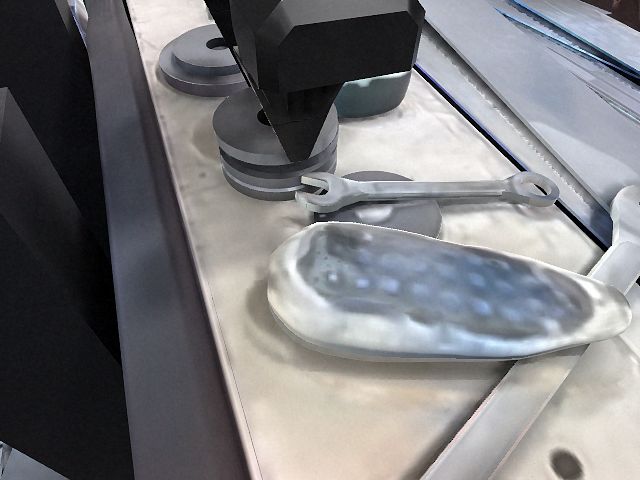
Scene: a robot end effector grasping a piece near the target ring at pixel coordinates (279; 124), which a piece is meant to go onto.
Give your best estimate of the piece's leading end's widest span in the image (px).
123 px
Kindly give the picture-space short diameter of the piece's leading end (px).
71 px
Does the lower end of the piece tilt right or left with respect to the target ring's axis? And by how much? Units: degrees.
Right, 1 degree
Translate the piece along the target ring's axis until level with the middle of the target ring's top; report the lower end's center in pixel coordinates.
(276, 130)
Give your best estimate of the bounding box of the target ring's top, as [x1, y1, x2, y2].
[219, 92, 338, 162]
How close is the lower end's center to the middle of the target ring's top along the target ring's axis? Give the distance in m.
0.003 m
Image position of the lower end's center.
(276, 126)
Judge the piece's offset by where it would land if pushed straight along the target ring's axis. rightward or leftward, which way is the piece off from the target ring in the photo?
leftward
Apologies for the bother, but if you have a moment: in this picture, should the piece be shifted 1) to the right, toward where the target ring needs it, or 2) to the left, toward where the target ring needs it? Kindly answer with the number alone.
1
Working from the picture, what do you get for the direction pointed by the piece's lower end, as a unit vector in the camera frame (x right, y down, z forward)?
[0.01, 0.65, 0.76]
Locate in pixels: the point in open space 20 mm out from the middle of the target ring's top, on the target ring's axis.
(277, 95)
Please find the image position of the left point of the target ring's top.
(218, 128)
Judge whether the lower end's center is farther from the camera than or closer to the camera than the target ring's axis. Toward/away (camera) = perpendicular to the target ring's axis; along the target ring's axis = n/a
Closer
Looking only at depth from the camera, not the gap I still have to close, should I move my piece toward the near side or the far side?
Toward the far side.
